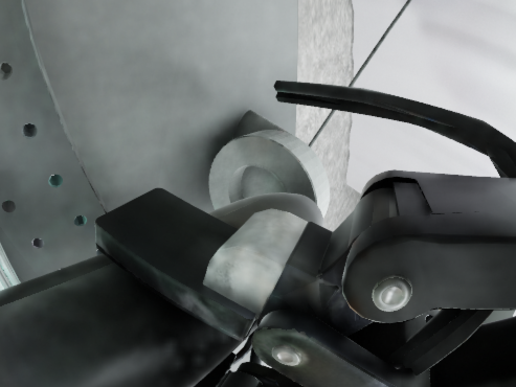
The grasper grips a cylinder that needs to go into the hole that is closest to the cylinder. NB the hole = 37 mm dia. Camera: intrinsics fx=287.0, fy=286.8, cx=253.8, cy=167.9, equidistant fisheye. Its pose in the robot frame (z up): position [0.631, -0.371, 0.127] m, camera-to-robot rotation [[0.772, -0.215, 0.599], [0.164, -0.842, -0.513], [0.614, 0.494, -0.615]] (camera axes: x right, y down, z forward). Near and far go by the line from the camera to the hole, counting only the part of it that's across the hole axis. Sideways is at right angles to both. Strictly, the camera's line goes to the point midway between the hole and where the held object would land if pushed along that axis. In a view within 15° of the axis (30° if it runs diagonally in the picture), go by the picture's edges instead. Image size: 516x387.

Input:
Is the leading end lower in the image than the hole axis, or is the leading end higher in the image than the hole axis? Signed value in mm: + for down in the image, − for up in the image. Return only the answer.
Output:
21.2

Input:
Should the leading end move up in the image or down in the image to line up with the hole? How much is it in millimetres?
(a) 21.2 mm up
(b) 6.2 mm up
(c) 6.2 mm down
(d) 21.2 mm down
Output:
a

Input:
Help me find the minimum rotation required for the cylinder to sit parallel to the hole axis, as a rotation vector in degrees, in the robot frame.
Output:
[2, 3, 5]

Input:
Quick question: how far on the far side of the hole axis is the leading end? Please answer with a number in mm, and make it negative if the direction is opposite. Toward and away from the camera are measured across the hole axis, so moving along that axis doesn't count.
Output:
-17.3

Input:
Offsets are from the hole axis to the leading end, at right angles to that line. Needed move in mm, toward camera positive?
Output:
-17.3 mm

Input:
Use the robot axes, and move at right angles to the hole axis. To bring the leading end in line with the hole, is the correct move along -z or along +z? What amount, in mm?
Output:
-z, 25.5 mm

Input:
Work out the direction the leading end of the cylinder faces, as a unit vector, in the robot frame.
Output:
[0.95, -0.19, -0.24]
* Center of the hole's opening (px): x=256, y=198
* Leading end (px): x=299, y=219
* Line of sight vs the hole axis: 39 degrees
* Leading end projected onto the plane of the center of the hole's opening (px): x=304, y=214
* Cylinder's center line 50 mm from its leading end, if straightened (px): x=237, y=278
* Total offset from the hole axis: 27.4 mm
